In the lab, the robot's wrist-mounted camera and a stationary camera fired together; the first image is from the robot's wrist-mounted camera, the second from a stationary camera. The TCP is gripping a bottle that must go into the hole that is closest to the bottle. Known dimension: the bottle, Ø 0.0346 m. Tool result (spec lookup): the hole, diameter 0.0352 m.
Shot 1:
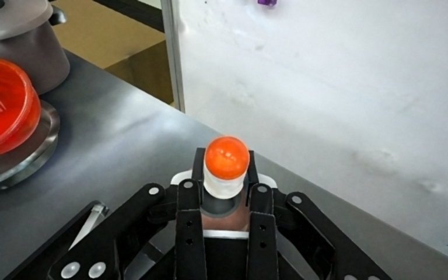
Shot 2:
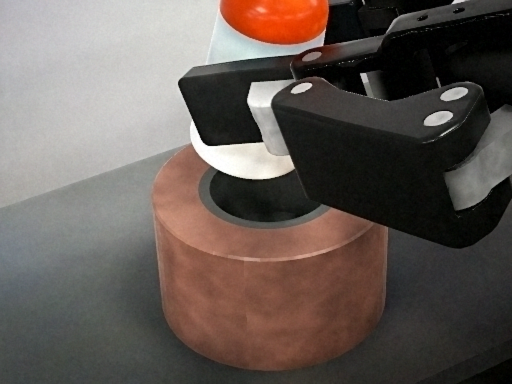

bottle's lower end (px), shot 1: (223, 178)
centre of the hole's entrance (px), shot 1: (216, 193)
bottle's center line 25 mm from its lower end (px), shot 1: (225, 168)
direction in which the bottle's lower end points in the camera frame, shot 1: [-0.05, 0.45, 0.89]
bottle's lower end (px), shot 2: (247, 142)
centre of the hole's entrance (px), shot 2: (269, 186)
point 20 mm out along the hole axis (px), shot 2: (267, 127)
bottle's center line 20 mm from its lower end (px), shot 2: (258, 88)
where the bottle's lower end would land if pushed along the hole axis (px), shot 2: (249, 170)
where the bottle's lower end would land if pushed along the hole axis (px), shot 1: (222, 184)

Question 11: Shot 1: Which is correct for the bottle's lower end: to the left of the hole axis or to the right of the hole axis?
right

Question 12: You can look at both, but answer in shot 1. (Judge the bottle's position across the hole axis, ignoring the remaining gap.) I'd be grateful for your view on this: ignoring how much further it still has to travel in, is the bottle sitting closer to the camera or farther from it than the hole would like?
farther

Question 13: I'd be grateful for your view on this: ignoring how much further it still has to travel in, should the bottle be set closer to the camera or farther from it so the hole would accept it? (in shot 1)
closer

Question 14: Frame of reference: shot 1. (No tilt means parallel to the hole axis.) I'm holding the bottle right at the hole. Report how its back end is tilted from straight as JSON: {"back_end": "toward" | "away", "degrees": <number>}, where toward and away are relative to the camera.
{"back_end": "toward", "degrees": 13}

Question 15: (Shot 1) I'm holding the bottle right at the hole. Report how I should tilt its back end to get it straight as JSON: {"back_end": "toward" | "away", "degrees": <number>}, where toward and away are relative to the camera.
{"back_end": "away", "degrees": 13}

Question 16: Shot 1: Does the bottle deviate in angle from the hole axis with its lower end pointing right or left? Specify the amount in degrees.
0°

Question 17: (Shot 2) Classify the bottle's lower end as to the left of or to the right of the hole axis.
left

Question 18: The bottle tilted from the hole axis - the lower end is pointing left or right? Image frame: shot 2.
left
